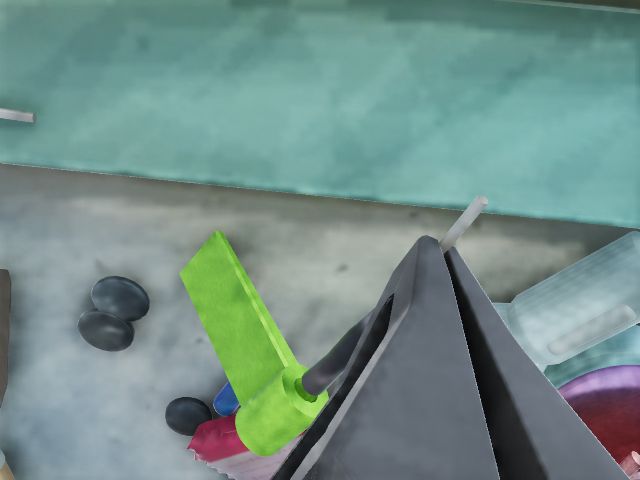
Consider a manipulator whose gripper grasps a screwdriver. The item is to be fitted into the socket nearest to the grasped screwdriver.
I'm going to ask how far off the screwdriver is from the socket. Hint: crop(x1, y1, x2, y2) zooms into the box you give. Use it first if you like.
crop(240, 320, 400, 480)
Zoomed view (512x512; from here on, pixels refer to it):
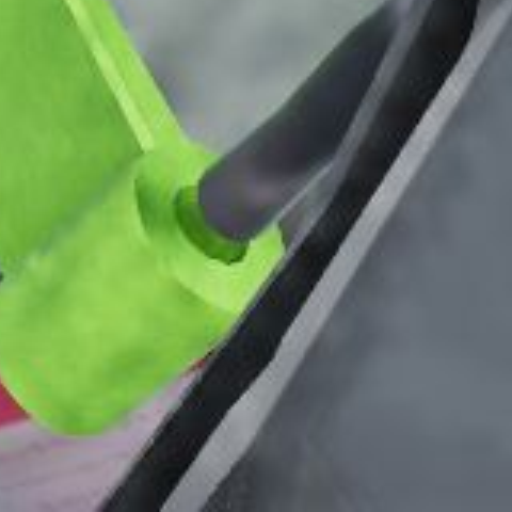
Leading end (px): (233, 202)
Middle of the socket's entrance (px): (211, 223)
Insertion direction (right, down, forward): [-0.63, 0.63, 0.45]
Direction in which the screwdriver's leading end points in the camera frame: [-0.49, 0.56, 0.67]
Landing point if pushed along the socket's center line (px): (170, 254)

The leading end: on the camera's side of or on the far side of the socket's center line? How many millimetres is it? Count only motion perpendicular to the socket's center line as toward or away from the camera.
Camera's side, 7 mm

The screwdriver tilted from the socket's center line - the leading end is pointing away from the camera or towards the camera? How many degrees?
Away, 15°

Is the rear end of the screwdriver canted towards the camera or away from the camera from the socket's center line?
Towards
